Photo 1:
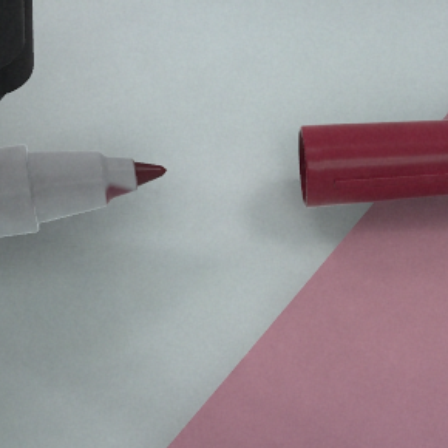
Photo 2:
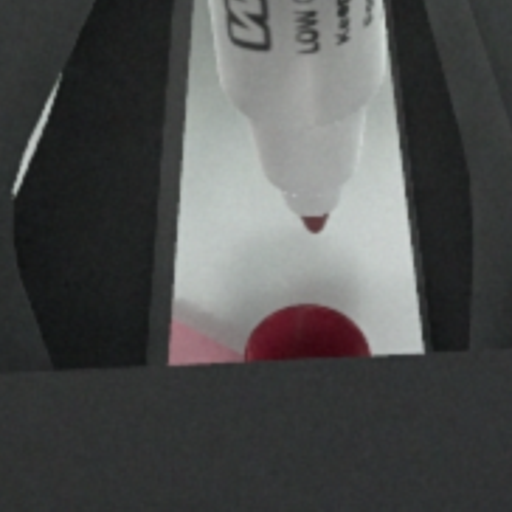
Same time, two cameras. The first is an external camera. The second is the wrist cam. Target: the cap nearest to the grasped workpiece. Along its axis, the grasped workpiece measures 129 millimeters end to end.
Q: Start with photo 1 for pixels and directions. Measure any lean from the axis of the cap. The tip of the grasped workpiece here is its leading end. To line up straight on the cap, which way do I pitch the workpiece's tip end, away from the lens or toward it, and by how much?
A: Toward the lens, 5°

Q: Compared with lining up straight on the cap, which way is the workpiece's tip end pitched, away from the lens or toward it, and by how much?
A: Away from the lens, 5°

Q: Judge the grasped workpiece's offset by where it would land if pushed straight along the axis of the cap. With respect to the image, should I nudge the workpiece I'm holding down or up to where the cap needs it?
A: down

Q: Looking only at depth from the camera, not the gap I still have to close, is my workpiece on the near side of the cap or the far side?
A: It's on the near side.

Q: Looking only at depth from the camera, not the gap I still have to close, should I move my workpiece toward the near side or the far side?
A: Toward the far side.

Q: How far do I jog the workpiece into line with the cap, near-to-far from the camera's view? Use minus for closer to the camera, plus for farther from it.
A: +1.8 mm

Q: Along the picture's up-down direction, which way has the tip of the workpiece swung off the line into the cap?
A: Upward
